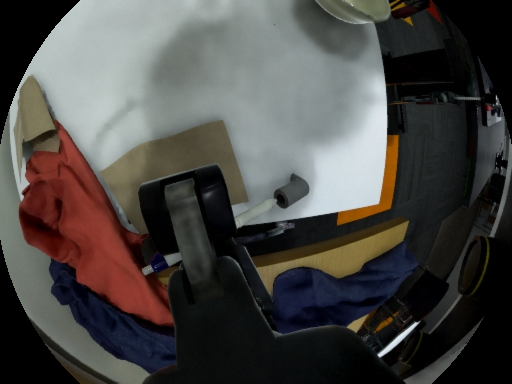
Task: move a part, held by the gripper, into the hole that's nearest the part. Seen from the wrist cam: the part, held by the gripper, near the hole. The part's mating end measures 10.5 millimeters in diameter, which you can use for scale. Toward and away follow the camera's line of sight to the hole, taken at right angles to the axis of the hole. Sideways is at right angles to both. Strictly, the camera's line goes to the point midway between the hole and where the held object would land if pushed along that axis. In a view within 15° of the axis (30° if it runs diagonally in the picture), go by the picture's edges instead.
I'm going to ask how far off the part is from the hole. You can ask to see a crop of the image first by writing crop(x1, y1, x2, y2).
crop(220, 150, 320, 250)
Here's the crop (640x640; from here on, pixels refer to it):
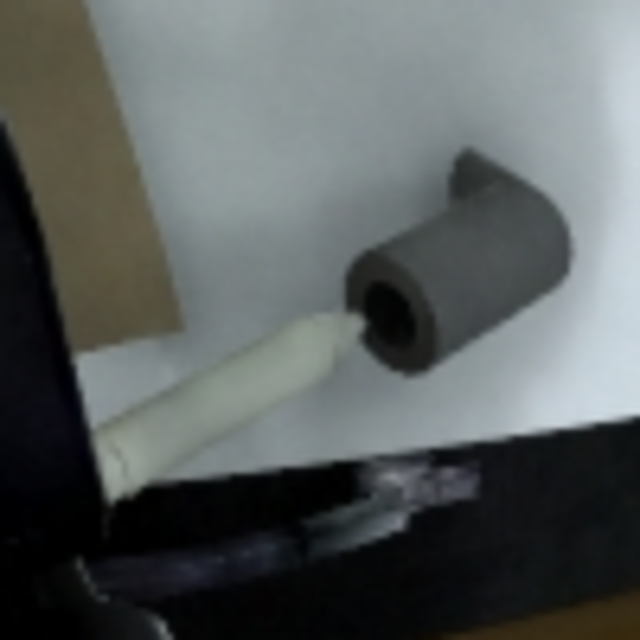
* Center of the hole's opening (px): [389, 315]
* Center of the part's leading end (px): [359, 320]
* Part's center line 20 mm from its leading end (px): [271, 370]
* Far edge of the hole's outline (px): [370, 326]
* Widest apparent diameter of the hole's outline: 73 px
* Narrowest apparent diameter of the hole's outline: 44 px
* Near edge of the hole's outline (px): [409, 304]
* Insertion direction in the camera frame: [0.77, -0.37, 0.52]
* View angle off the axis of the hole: 52.9 degrees
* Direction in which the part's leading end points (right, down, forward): [0.74, -0.36, 0.57]
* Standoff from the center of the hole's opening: 4.3 mm
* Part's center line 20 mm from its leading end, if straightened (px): [267, 371]
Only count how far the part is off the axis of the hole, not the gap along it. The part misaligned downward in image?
No
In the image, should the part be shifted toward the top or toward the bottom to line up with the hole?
Toward the bottom
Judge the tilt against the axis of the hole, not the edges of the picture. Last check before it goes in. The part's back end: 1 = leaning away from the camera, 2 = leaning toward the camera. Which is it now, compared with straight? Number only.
2
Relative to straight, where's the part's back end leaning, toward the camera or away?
It's leaning toward the camera.
